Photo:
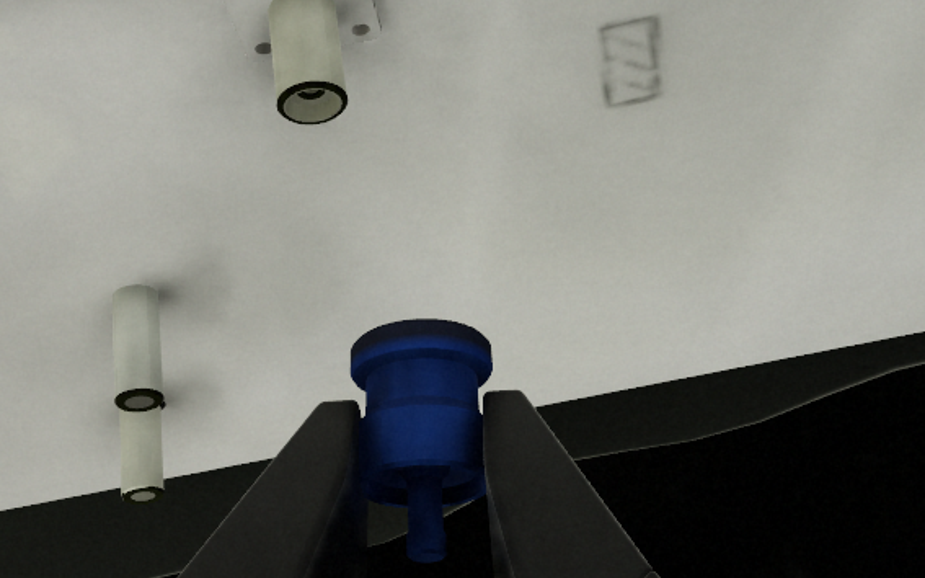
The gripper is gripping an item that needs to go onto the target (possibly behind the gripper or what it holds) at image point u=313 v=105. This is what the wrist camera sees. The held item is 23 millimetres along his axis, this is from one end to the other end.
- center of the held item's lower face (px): [420, 346]
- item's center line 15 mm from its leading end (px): [424, 483]
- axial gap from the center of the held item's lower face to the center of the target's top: 35.6 mm
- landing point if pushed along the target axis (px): [378, 78]
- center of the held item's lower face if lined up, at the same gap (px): [346, 372]
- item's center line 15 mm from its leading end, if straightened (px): [441, 480]
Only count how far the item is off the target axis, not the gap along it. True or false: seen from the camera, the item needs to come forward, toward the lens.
False
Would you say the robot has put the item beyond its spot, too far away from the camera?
No
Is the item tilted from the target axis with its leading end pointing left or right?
right
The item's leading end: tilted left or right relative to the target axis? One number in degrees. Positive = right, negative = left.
6.9
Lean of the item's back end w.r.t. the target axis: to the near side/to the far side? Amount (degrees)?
1.2° to the far side
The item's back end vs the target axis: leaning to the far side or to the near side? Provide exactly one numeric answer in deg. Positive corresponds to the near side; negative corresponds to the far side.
-1.2
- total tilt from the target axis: 7.0°
